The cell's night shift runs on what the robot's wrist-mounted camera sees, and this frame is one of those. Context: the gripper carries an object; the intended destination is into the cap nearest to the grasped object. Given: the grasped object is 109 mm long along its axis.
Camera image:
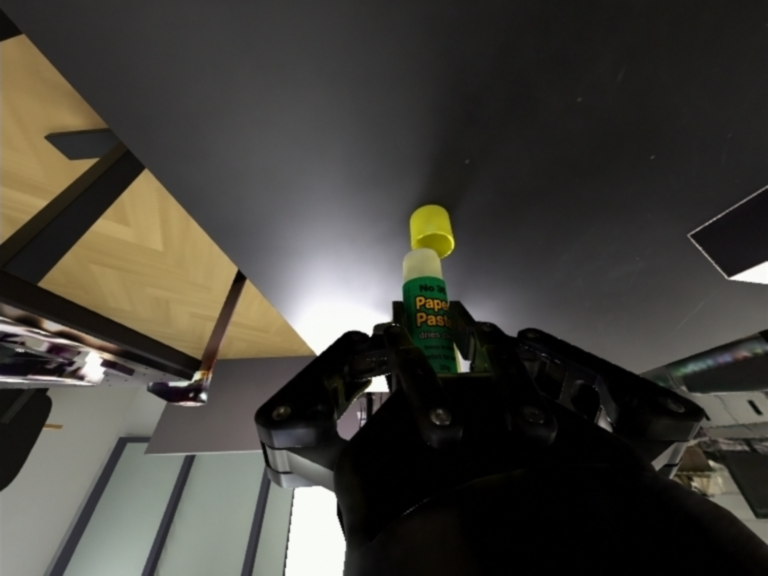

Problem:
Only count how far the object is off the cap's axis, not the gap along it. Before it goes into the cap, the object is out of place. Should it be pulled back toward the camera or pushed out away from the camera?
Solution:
Pulled back

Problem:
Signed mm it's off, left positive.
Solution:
10 mm

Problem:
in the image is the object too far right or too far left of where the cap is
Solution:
too far left

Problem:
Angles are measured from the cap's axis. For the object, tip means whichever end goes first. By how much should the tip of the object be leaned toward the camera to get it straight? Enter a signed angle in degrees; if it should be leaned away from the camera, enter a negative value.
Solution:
-7°

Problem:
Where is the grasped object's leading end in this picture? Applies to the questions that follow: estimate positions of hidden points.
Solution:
(420, 257)

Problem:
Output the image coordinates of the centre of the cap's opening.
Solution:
(432, 247)

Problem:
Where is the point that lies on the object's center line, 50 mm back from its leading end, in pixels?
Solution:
(427, 321)

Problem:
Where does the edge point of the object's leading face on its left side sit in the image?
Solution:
(404, 259)

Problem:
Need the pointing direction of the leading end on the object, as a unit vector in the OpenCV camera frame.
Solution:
[-0.02, -0.89, 0.45]

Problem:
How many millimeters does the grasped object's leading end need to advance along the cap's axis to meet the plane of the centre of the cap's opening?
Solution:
3 mm

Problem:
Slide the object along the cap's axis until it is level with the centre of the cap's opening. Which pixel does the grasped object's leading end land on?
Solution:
(420, 254)
